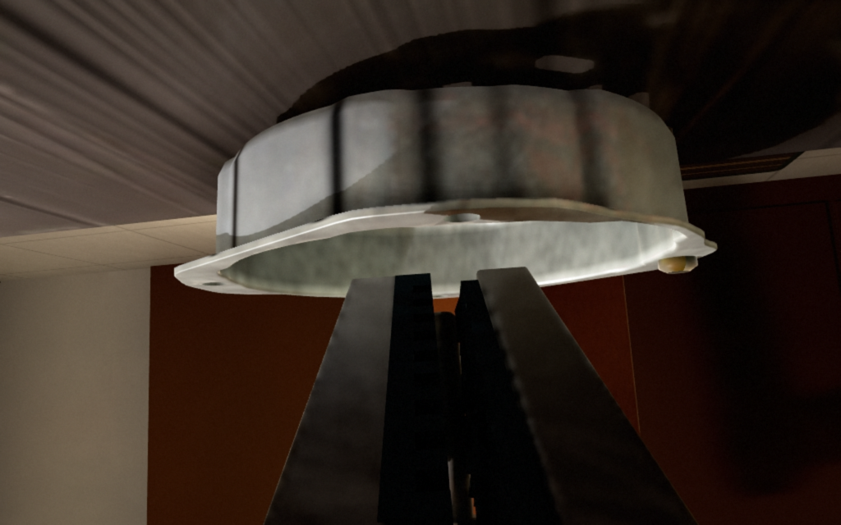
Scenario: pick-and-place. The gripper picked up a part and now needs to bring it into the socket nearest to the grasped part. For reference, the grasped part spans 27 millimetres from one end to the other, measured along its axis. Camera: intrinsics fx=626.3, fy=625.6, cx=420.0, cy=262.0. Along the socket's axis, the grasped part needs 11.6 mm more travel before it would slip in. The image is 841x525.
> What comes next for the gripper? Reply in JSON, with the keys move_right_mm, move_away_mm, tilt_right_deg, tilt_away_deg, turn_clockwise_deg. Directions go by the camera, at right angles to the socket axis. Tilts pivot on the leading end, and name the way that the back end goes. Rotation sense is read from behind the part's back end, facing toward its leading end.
{"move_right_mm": 3.5, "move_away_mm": -3.4, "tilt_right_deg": -1, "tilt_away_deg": 5, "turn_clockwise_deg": 0}
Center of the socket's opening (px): (462, 217)
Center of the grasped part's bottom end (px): (440, 313)
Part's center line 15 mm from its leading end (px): (449, 433)
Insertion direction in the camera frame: [-0.05, -0.99, 0.16]
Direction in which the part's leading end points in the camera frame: [-0.07, -0.97, 0.25]
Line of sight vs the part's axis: 80 degrees
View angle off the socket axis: 77 degrees
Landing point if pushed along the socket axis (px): (435, 225)
